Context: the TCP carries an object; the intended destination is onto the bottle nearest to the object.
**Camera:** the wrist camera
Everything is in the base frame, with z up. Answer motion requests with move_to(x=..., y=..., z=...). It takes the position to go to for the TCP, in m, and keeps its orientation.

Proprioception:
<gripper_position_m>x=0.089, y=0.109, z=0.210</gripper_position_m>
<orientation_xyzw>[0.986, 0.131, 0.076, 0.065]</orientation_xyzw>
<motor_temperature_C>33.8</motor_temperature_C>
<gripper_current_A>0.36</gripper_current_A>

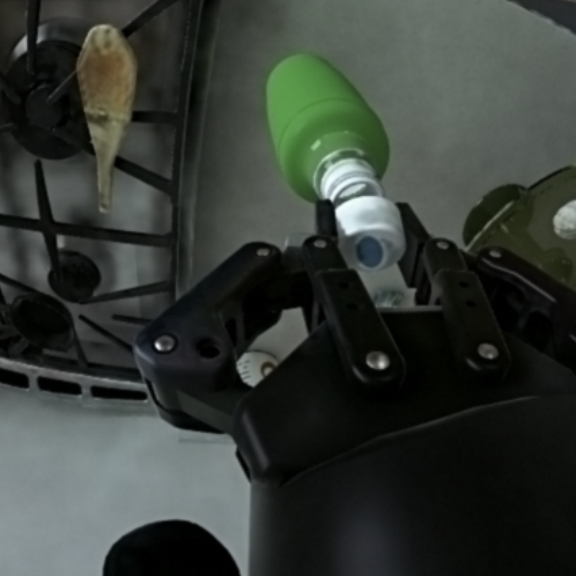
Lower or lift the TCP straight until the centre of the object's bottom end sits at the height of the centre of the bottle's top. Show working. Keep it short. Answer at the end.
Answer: Now at x=0.089, y=0.109, z=0.210
Move by x=0.000, y=0.000, z=-0.015
x: 0.089 + 0.000 = 0.089
y: 0.109 + 0.000 = 0.109
z: 0.210 - 0.015 = 0.195
=> move_to(x=0.089, y=0.109, z=0.195)
